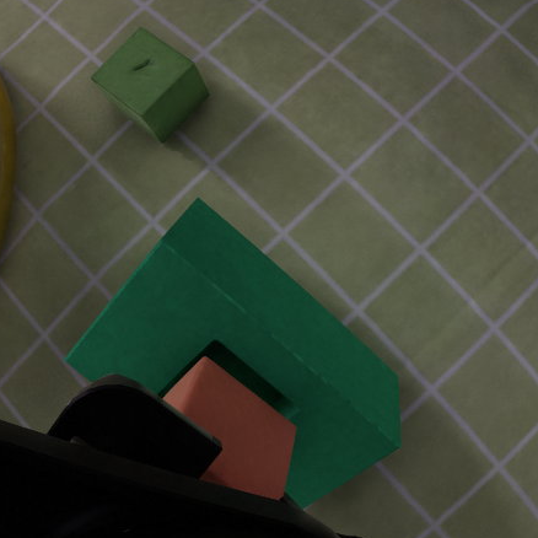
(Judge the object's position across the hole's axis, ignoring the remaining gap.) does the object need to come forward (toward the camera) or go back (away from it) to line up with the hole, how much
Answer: back, 6.8 mm
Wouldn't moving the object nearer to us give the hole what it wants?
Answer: No
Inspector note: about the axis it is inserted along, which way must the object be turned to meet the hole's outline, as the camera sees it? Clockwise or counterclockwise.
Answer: clockwise
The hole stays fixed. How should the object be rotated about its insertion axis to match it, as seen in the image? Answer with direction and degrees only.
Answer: clockwise 2 degrees
